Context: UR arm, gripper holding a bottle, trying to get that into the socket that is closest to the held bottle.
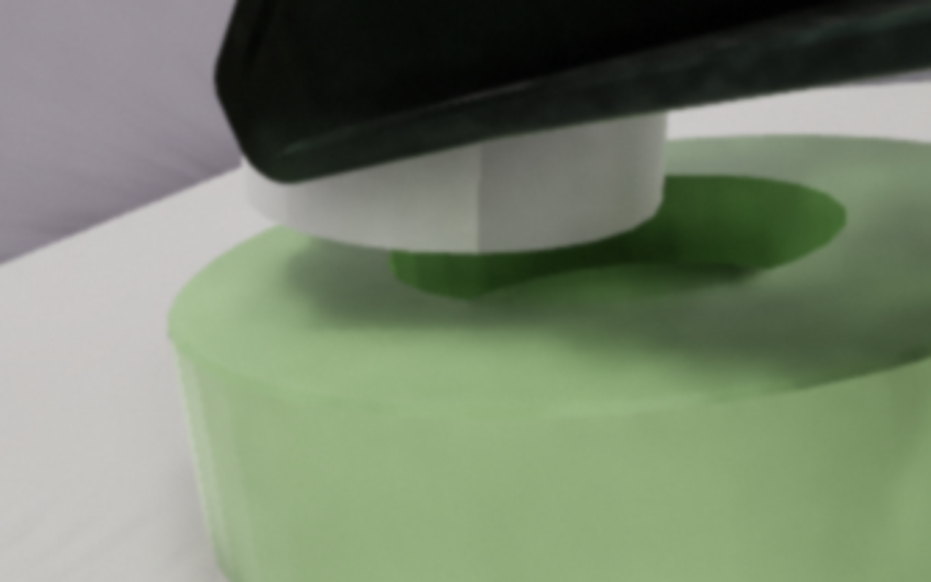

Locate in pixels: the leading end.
(451, 186)
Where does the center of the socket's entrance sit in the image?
(609, 229)
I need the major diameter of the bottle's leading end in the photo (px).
419
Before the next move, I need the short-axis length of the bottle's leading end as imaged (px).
116
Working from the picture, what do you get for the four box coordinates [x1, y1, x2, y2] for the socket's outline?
[386, 174, 845, 304]
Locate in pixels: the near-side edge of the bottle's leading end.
(443, 253)
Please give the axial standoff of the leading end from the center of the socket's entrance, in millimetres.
8.2
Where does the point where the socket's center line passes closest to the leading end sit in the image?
(601, 163)
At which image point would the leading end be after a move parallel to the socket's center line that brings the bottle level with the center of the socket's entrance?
(461, 251)
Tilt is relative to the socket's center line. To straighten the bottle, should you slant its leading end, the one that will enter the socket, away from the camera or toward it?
toward
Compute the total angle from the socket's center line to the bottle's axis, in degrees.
10
